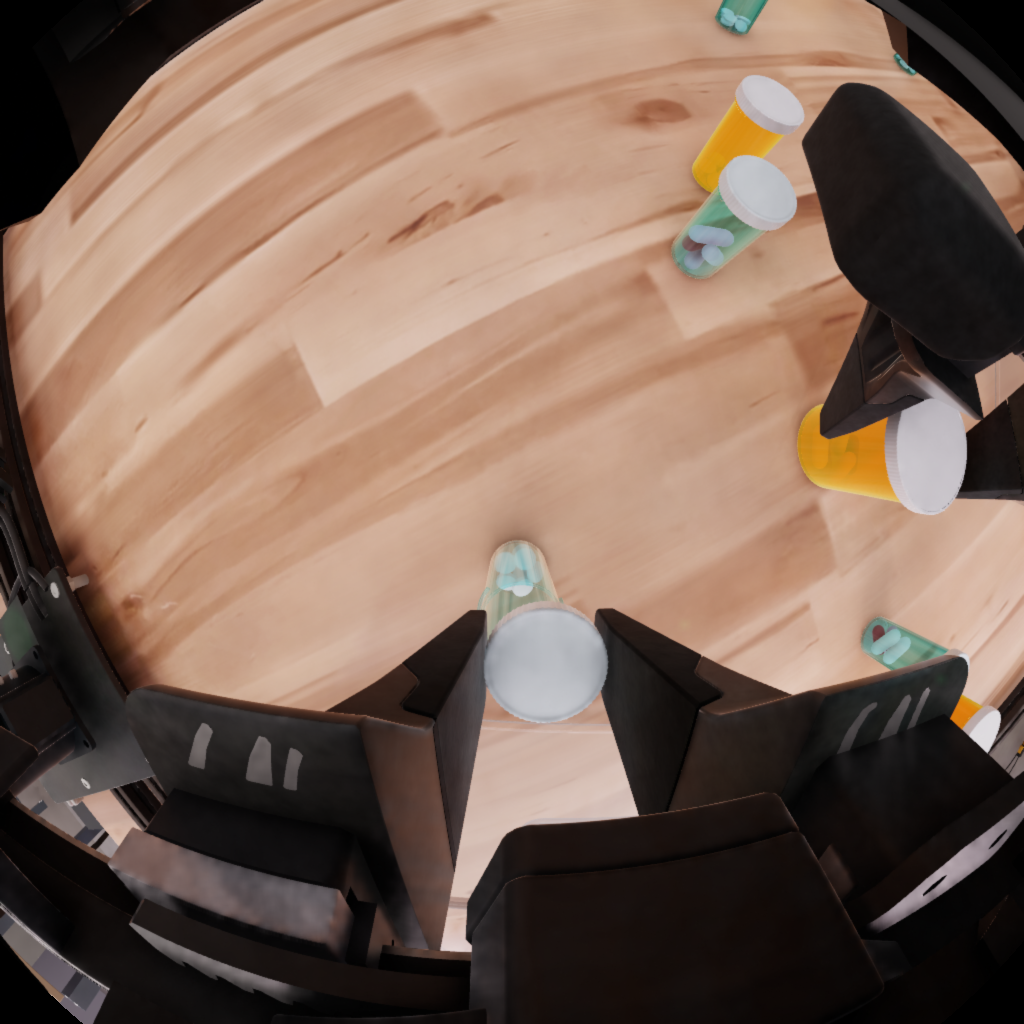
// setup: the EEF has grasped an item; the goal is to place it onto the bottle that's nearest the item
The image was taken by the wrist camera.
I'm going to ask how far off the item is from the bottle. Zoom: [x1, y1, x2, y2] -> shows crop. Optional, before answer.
[410, 510, 640, 740]
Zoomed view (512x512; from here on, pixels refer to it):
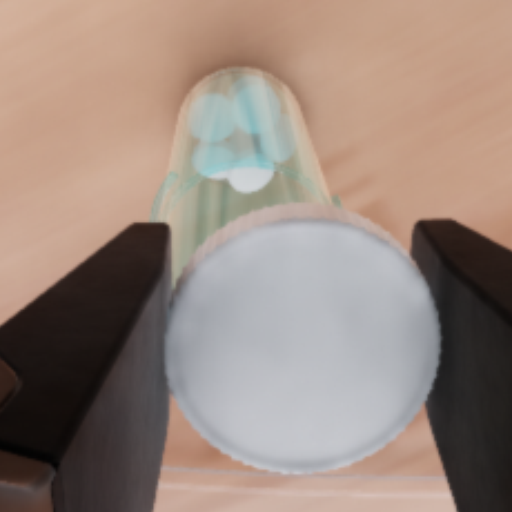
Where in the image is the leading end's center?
(299, 329)
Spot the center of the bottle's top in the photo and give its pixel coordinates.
(248, 250)
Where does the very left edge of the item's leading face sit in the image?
(167, 343)
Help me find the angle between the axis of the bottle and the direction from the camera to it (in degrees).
21.2°
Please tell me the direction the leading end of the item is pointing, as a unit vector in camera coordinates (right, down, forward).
[0.01, -0.02, 1.00]
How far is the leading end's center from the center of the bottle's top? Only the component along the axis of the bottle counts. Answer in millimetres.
24 mm
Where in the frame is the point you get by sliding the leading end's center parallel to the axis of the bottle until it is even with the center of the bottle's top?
(285, 244)
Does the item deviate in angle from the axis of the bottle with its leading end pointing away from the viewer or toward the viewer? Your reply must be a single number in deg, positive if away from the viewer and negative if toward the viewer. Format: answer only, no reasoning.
6.4
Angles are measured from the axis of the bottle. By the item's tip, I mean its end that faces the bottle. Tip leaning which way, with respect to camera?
Away from the camera.
